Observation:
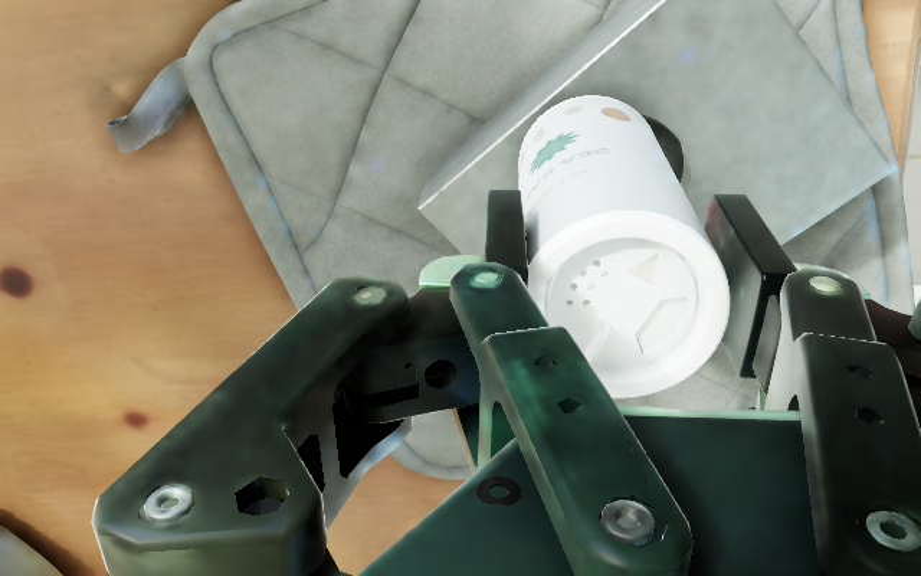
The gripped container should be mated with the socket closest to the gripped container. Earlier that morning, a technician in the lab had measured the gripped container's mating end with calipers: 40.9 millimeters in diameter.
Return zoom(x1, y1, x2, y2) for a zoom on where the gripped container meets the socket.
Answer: zoom(410, 0, 910, 500)
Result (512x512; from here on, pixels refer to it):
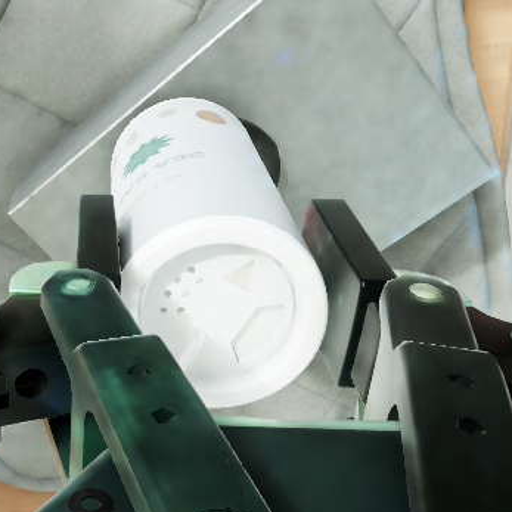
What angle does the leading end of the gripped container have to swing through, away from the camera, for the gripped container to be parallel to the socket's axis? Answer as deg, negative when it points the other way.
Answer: -1
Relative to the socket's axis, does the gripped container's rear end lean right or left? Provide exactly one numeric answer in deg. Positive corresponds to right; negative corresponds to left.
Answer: 1
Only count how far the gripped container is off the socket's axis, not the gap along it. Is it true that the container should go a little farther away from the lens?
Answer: Yes
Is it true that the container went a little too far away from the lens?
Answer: No
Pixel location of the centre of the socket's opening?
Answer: [210, 189]
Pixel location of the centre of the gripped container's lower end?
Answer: [182, 167]
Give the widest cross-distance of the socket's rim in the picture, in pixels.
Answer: 156
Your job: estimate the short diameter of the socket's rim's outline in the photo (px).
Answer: 141
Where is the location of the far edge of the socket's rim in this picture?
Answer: [223, 255]
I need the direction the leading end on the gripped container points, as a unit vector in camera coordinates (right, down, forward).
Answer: [0.07, -0.47, 0.88]
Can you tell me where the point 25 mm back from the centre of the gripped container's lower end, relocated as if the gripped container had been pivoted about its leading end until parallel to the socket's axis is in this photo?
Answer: [188, 201]
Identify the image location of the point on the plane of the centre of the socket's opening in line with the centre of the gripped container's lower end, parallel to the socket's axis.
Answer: [181, 163]
